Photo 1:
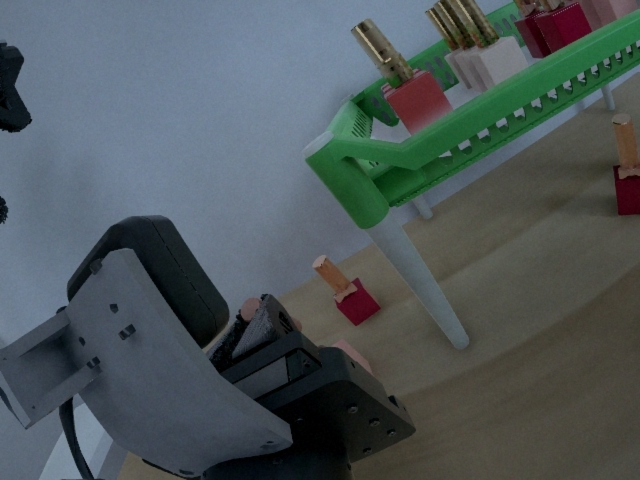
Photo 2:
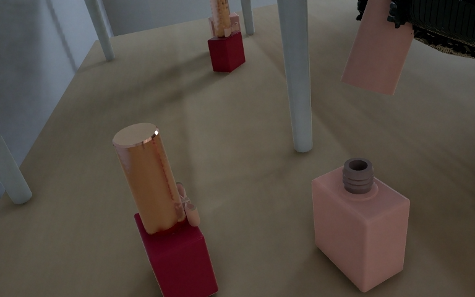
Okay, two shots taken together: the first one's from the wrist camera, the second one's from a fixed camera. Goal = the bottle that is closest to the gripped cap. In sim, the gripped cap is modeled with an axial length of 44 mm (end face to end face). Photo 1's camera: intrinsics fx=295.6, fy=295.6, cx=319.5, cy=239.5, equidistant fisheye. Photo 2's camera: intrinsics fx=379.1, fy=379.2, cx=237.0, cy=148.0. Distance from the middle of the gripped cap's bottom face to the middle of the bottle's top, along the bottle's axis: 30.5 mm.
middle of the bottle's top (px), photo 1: (319, 350)
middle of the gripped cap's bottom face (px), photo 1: (291, 329)
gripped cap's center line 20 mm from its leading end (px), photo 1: (274, 321)
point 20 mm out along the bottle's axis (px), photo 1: (301, 335)
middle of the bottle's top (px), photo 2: (358, 165)
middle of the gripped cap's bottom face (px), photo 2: (366, 87)
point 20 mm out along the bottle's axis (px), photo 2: (358, 117)
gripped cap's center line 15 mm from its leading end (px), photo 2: (382, 41)
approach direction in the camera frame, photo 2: [0.16, 0.84, 0.52]
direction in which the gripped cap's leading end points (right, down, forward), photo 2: [-0.23, 0.92, 0.30]
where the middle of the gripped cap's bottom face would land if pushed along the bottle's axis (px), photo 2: (364, 164)
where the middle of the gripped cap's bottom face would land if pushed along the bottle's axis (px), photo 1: (318, 352)
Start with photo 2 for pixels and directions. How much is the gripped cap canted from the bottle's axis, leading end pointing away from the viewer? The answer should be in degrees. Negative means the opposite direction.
-20
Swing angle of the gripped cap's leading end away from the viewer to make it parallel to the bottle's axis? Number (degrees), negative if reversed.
20
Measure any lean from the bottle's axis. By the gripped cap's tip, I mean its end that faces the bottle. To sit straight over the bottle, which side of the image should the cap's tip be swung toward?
Right
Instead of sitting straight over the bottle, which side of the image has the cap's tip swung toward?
Left
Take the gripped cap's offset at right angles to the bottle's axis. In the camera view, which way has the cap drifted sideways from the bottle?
To the right
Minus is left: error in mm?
2.3 mm
